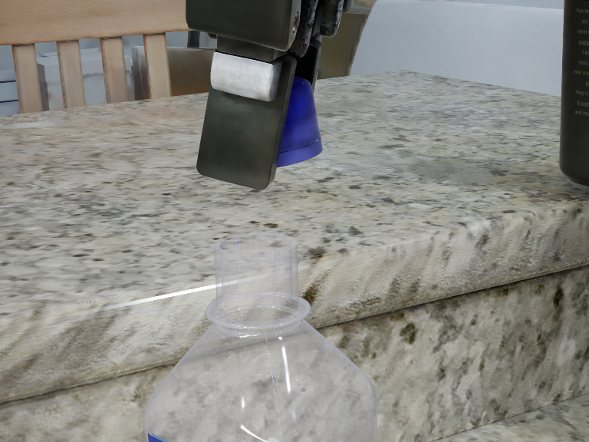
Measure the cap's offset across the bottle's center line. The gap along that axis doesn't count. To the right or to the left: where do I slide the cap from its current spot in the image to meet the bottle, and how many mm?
To the left, 6 mm
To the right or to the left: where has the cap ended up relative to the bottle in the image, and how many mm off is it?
To the right, 6 mm
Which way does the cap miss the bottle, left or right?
right
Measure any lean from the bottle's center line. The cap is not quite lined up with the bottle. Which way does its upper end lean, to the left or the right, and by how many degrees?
To the left, 8°
